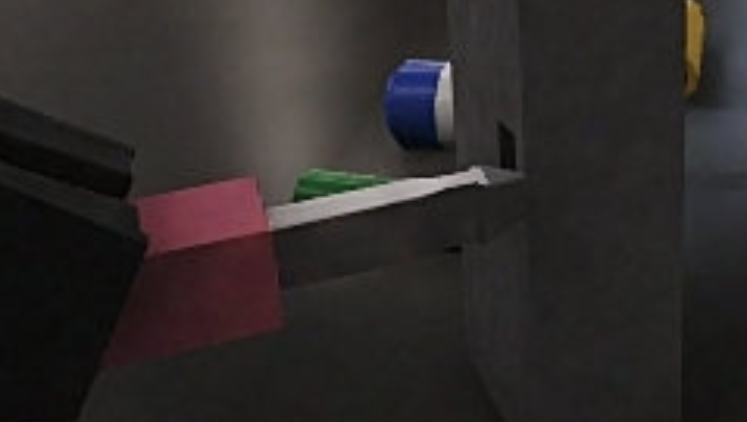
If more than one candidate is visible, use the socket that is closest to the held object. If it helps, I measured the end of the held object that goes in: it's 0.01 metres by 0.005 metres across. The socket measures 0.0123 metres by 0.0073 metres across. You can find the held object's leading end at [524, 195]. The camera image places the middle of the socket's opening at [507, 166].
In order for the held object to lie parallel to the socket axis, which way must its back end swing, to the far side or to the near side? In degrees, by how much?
far side, 2°

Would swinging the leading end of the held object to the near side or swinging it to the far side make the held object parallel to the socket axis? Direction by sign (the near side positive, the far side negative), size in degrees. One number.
2

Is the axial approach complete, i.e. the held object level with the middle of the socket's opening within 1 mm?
yes

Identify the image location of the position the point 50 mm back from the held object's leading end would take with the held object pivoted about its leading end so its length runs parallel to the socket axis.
[150, 258]

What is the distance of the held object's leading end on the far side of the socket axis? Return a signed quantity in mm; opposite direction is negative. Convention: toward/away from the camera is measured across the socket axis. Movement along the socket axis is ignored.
-7.3

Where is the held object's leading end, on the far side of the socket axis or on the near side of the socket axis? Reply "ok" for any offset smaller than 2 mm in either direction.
near side

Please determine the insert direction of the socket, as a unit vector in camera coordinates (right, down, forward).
[0.97, -0.14, 0.19]

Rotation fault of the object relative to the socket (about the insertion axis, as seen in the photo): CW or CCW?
CW

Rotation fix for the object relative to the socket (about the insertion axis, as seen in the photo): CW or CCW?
CCW

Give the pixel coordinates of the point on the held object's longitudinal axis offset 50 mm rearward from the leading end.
[152, 276]

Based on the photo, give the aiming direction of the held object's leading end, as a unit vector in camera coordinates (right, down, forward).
[0.96, -0.18, 0.23]

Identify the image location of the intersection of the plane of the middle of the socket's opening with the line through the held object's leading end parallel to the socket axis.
[528, 194]

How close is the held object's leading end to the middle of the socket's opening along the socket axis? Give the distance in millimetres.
0.5 mm

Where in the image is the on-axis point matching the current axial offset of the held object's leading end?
[504, 167]

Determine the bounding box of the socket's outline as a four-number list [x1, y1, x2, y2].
[497, 118, 518, 215]
